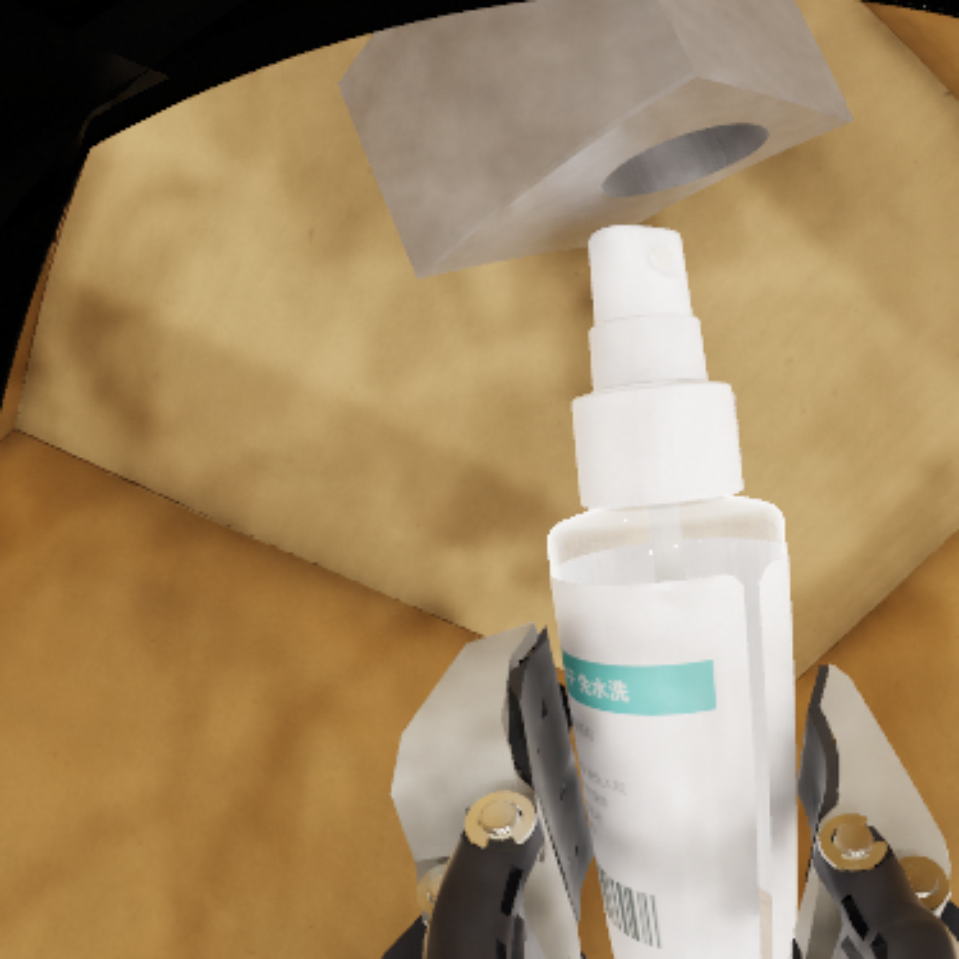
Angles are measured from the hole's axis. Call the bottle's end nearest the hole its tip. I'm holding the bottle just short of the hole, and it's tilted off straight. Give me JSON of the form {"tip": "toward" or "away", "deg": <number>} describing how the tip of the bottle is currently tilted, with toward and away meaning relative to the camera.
{"tip": "away", "deg": 7}
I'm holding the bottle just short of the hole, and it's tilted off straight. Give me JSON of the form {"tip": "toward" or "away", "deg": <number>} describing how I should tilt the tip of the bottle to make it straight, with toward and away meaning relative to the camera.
{"tip": "toward", "deg": 7}
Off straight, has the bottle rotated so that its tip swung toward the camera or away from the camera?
Away from the camera
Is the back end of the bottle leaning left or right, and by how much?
Left, 15°
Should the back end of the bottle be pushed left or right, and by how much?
Right, 15°
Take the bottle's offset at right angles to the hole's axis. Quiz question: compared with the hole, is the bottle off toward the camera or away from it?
Away from it
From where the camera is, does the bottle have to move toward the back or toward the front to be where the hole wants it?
front
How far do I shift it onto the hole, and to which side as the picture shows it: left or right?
12 mm to the right
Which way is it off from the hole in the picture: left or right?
Left
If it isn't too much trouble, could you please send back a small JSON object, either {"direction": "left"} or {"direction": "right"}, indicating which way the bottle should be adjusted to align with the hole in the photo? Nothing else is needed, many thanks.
{"direction": "right"}
